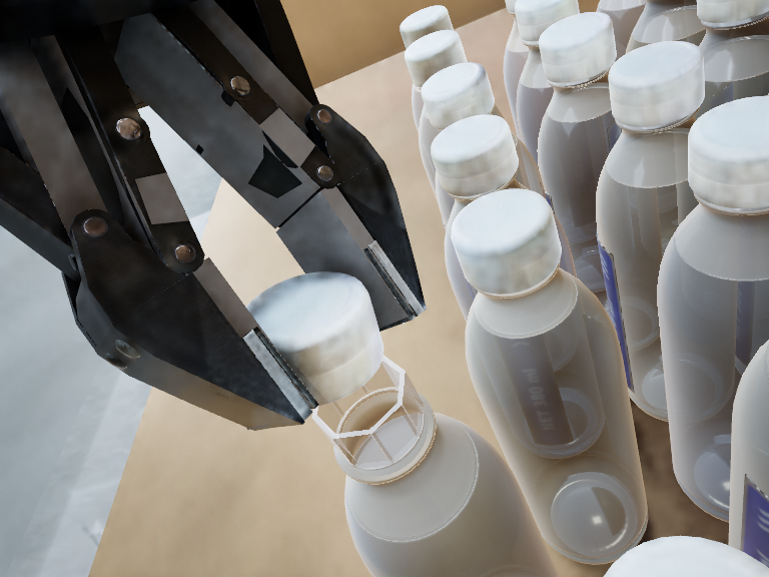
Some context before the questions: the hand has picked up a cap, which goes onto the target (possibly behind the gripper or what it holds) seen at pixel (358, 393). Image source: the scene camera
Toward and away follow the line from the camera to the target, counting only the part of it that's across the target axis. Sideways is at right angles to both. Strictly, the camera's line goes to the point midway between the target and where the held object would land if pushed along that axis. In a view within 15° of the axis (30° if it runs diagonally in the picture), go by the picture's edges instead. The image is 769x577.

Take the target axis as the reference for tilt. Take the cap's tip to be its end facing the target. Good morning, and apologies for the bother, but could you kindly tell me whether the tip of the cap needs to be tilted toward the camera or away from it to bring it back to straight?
Away
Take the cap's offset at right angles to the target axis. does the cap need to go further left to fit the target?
no
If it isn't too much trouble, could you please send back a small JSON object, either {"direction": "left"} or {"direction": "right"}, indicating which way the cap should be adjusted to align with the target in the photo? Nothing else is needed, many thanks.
{"direction": "right"}
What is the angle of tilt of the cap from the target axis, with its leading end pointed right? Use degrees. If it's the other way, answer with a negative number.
-13
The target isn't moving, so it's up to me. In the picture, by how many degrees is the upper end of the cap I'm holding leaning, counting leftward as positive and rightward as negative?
-13°
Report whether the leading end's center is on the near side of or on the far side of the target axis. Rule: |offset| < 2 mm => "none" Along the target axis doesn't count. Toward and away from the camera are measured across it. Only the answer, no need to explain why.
Far side
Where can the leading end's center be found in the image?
(321, 363)
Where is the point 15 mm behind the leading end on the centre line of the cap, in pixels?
(304, 313)
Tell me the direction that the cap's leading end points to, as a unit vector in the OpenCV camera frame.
[0.21, 0.84, 0.50]
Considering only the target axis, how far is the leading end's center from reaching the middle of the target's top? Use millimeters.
13.0 mm
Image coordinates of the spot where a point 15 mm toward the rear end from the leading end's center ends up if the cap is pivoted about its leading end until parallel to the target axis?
(292, 323)
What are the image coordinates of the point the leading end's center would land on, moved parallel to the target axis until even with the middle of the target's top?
(342, 393)
